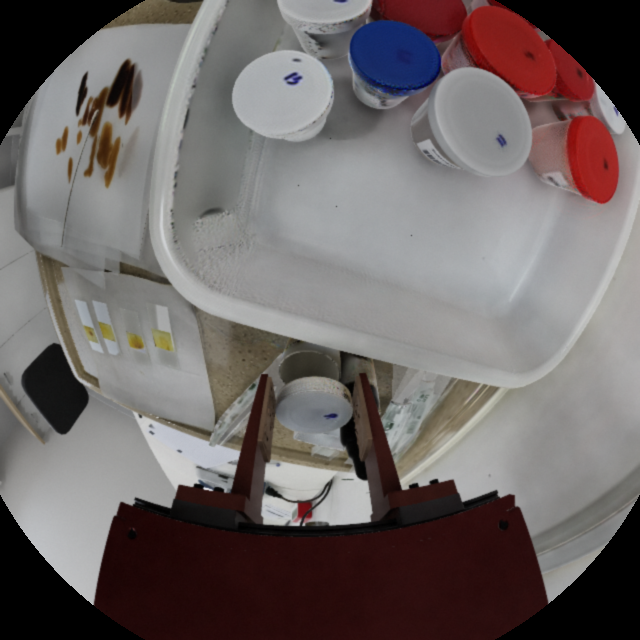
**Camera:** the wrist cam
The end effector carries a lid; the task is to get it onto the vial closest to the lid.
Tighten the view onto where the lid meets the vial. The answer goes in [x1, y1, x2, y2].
[260, 320, 380, 440]
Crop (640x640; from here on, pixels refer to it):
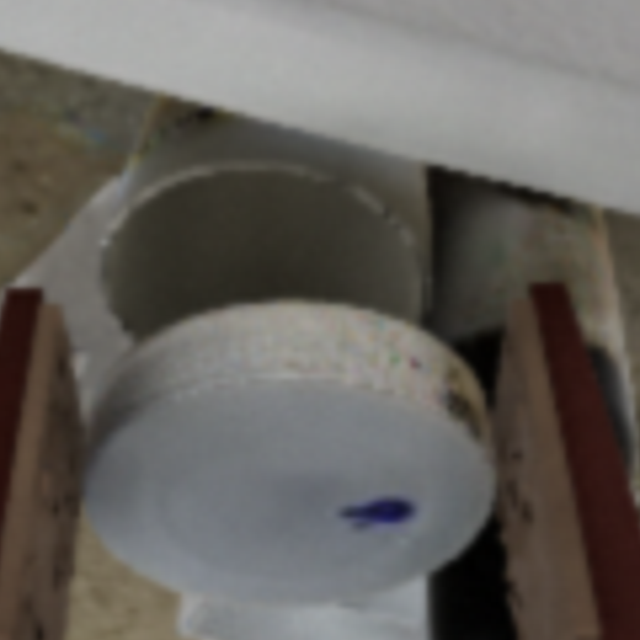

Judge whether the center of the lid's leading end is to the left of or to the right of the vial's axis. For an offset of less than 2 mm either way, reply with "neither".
Right

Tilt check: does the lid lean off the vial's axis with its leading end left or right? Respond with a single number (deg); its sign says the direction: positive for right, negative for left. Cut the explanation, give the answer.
-5

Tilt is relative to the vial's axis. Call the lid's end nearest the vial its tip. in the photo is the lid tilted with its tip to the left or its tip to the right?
left

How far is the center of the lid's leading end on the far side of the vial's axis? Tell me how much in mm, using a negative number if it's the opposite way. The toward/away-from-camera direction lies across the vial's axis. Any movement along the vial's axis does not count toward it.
1.9

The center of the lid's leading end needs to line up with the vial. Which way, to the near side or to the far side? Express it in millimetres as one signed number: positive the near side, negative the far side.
1.9
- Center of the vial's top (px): (264, 292)
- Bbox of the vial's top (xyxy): [98, 163, 431, 401]
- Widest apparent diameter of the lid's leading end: 401 px
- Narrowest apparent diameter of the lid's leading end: 242 px
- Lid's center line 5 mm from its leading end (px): (288, 472)
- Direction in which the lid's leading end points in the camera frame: [-0.04, -0.56, 0.83]
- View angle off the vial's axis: 45 degrees
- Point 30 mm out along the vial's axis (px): (239, 497)
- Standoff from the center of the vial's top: 19.5 mm
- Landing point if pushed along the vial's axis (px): (299, 307)
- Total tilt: 6 degrees
